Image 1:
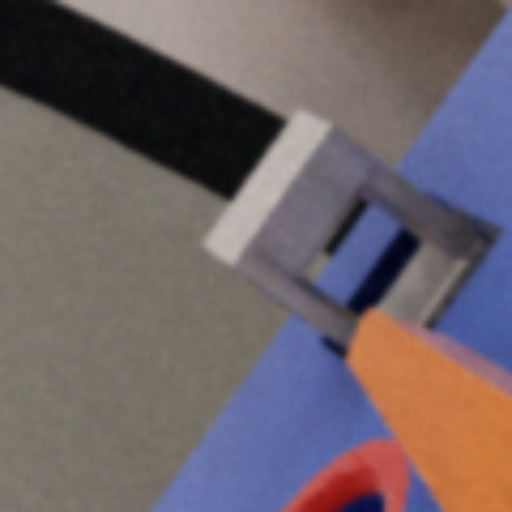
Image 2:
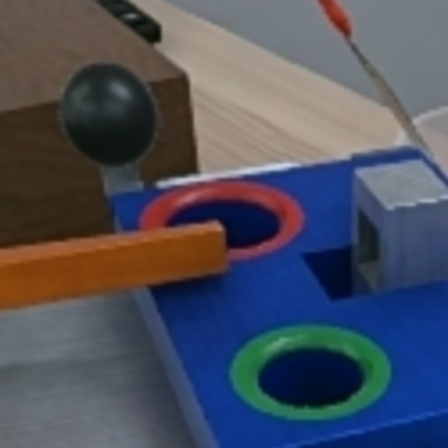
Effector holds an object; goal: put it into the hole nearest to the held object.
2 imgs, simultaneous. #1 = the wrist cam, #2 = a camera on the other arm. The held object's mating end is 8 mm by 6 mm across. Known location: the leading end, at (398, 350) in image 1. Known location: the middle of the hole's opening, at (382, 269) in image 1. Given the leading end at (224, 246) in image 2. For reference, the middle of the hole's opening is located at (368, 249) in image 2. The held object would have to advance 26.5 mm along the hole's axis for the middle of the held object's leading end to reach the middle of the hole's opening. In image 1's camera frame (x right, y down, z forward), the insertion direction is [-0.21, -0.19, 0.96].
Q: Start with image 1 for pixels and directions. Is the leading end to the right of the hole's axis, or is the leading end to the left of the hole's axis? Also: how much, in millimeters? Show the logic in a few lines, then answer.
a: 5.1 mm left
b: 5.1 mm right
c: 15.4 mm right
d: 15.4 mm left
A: Leading end at (398, 350), hole at (382, 269)
Gap along the axis ≈ 26.5 mm
Pushed straight in, it lands at (327, 297)
Its miss has a component of 54.5 px left
Scale that way ≈ 10.62 px/mm
Offset = 54.5 / 10.62 = 5.1 mm
=> a
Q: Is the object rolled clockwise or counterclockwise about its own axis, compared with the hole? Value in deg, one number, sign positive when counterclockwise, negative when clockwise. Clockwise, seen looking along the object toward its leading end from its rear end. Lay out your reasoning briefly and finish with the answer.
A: Across its leading end, its midline runs from (386, 379) to (410, 321)
Matched to the hole, that would run from (379, 376) to (416, 324)
So it's rolled about 14° counterclockwise
=> 14
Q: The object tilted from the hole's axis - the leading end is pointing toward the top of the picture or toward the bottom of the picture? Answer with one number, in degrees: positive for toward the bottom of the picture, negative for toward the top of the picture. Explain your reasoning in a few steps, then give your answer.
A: Leading end at (398, 350)
30 mm back along its center line: (501, 419)
If it were straight, that would be at (500, 426)
The difference has a component of 7.5 px toward the top of the picture
At about 13.62 px/mm, that's 7.5 / 13.62 = 0.6 mm
Its rear end leans asin(0.6 / 30) = 1° that way, so its leading end points toward the bottom of the picture
=> 1
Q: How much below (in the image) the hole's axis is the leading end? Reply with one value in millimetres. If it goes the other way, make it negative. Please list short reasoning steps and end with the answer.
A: Leading end at (398, 350), hole at (382, 269)
Gap along the axis ≈ 26.5 mm
Pushed straight in, it lands at (327, 297)
Its miss has a component of 26.4 px toward the bottom of the picture
Scale that way ≈ 10.76 px/mm
Offset = 26.4 / 10.76 = 2.5 mm
=> 2.5
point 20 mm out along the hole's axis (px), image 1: (438, 306)
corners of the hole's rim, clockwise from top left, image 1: (365, 190), (461, 260), (398, 347), (302, 278)
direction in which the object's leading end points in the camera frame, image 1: [-0.21, -0.17, 0.96]
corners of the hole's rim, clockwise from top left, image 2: (359, 209), (378, 233), (377, 289), (359, 263)
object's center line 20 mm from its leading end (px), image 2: (115, 264)
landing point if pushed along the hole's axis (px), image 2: (359, 223)
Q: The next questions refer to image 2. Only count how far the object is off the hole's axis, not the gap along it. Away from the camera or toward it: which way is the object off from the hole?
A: away
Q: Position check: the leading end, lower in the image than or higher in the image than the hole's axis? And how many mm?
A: 4.8 mm higher
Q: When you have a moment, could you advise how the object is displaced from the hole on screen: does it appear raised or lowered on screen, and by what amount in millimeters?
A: Raised, 4.8 mm
